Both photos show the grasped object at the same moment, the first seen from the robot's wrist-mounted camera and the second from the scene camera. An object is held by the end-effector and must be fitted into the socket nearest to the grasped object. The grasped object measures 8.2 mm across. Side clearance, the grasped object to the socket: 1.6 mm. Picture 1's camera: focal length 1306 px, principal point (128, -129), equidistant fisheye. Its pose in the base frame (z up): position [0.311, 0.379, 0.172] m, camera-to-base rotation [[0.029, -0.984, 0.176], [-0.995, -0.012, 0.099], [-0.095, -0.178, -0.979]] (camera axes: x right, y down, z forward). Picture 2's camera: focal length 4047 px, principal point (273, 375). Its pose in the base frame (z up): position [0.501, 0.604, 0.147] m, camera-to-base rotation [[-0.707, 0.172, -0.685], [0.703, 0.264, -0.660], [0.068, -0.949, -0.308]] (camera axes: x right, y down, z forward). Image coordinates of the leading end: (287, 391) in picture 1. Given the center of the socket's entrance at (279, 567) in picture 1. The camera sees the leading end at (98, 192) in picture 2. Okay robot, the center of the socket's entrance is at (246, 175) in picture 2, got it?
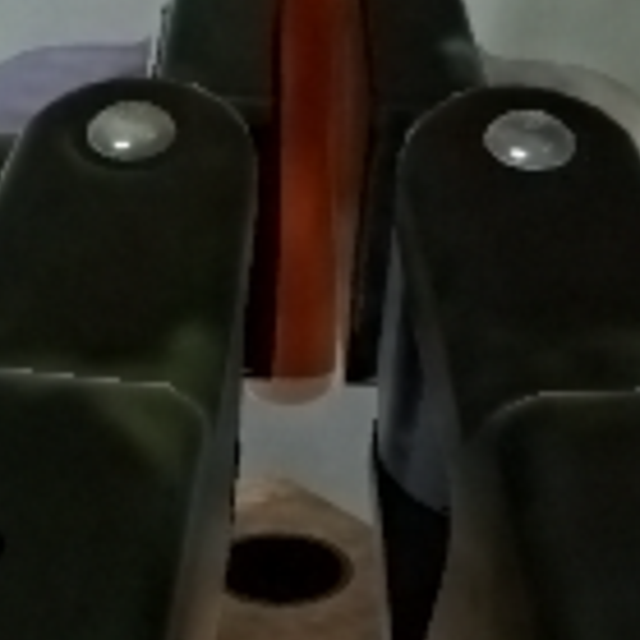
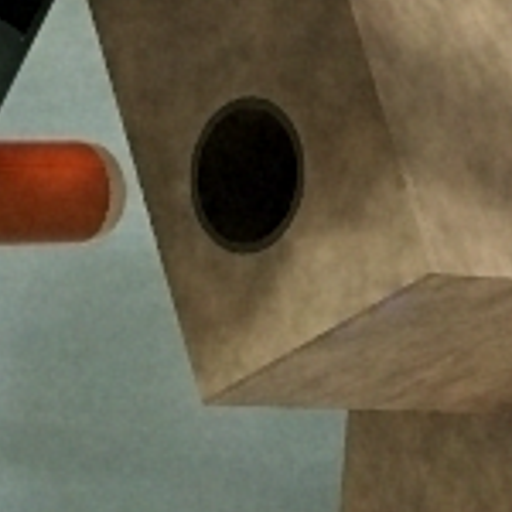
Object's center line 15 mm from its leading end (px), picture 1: (296, 224)
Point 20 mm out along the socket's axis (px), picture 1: (290, 367)
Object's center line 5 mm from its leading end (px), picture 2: (52, 192)
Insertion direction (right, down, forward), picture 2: [0.68, 0.02, 0.73]
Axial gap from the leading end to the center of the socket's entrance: 17 mm
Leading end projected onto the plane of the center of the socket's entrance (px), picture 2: (241, 202)
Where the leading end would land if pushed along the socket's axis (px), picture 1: (278, 554)

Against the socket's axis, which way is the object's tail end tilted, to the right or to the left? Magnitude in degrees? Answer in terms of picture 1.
0.6° right

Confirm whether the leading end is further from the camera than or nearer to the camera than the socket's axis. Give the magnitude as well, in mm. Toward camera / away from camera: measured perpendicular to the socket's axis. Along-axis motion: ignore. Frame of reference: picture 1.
2 mm further

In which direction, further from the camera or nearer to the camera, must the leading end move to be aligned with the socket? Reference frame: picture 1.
Nearer

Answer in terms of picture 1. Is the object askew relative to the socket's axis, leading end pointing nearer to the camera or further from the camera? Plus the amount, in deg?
4.0° nearer

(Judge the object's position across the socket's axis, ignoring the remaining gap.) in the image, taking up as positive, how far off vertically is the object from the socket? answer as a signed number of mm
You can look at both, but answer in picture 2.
-2 mm
